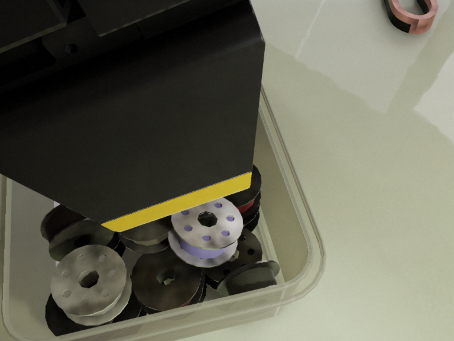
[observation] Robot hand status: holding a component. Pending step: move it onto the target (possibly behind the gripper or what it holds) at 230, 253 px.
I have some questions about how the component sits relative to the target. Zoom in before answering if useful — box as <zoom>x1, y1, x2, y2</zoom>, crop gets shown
<zoom>120, 121, 340, 341</zoom>
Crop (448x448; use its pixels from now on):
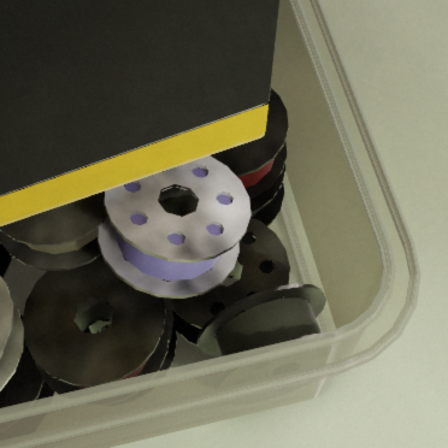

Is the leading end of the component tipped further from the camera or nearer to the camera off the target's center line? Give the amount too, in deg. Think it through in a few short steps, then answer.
Leading end at (168, 239)
10 mm back along its center line: (179, 194)
If it were straight, that would be at (163, 205)
The difference has a component of 11.1 px further from the camera
At about 6.25 px/mm, that's 11.1 / 6.25 = 1.8 mm
Its back end leans asin(1.8 / 10) = 10° that way, so its leading end points nearer to the camera
=> 10° nearer

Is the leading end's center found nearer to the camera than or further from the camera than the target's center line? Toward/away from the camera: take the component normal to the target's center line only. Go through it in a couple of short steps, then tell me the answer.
Leading end at (168, 239), target at (224, 269)
Gap along the axis ≈ 14.7 mm
Pushed straight on, it lands at (175, 282)
Its miss has a component of 7.9 px nearer to the camera
Scale that way ≈ 5.75 px/mm
Offset = 7.9 / 5.75 = 1.4 mm
=> Nearer

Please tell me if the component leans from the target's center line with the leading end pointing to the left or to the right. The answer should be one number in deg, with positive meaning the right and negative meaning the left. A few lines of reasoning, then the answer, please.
Leading end at (168, 239)
10 mm back along its center line: (179, 194)
If it were straight, that would be at (163, 205)
The difference has a component of 16.7 px to the right
At about 7.19 px/mm, that's 16.7 / 7.19 = 2.3 mm
Its back end leans asin(2.3 / 10) = 13° that way, so its leading end points to the left
=> -13

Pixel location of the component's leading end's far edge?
(161, 185)
